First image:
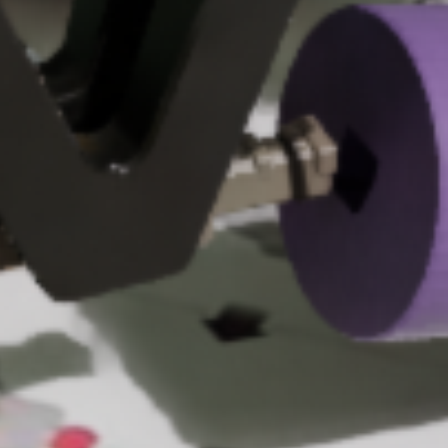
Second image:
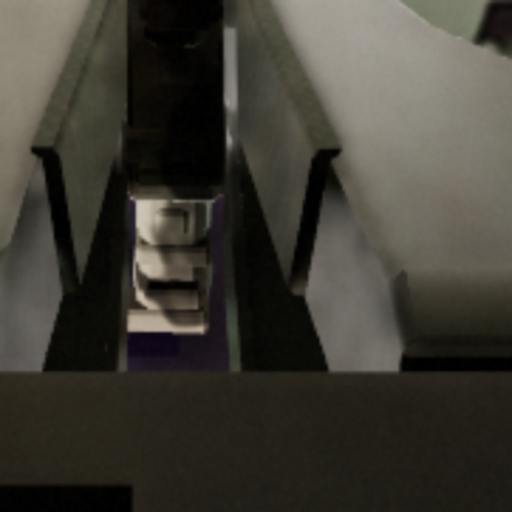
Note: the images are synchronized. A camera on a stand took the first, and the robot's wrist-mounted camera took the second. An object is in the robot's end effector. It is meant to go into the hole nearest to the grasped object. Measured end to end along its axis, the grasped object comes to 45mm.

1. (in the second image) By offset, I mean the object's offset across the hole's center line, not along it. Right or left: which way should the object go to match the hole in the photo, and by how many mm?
Left, 2 mm

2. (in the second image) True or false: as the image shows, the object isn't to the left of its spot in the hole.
True

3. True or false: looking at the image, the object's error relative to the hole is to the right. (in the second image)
True

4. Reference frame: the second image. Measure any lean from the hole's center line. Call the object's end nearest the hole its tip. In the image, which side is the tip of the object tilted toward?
Left

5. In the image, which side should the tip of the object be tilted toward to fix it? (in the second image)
Right

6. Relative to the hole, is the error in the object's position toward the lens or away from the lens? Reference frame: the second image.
Toward the lens

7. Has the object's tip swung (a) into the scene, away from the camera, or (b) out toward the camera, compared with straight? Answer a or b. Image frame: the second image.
b

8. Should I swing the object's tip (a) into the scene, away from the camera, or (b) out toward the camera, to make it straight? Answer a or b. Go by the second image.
a

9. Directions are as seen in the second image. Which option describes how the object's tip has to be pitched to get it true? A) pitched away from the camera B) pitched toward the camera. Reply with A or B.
A
